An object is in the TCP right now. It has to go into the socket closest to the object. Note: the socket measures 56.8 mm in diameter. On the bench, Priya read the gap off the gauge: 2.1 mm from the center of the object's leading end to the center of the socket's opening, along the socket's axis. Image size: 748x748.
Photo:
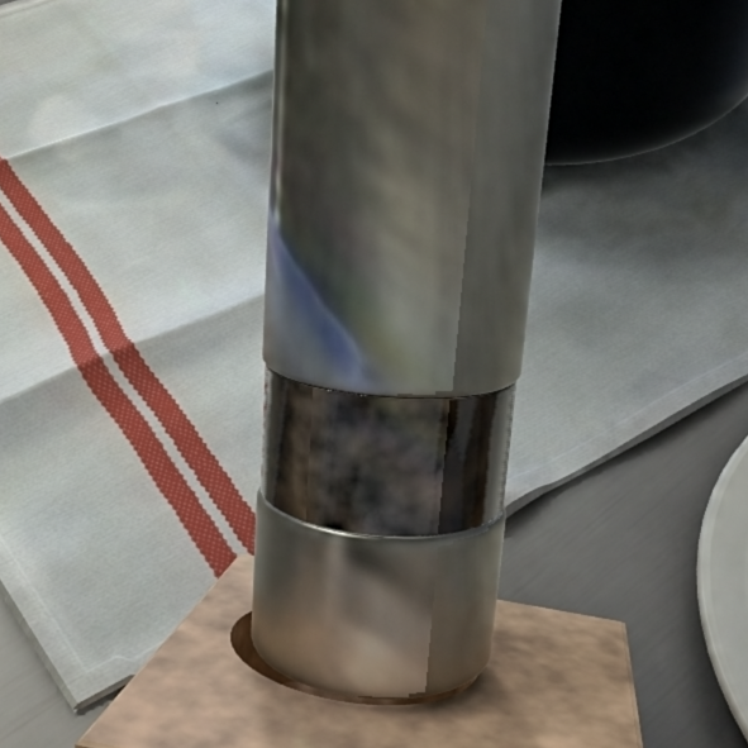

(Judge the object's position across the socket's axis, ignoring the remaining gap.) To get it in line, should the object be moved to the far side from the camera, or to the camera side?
To the far side from the camera, 2 mm.
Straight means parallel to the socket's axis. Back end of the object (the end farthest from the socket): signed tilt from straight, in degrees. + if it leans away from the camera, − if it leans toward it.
-3°
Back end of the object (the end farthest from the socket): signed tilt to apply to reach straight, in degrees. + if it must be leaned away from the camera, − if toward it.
3°
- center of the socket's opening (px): [354, 646]
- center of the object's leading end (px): [370, 643]
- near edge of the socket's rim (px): [346, 702]
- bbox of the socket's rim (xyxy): [230, 598, 479, 705]
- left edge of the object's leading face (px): [252, 632]
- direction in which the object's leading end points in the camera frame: [-0.05, 0.95, 0.30]
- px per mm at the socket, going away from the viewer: 1.8
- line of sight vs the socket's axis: 67°
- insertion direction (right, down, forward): [-0.11, 0.96, 0.25]
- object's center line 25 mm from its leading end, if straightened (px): [384, 539]
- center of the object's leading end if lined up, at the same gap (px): [355, 638]
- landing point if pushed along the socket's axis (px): [369, 652]
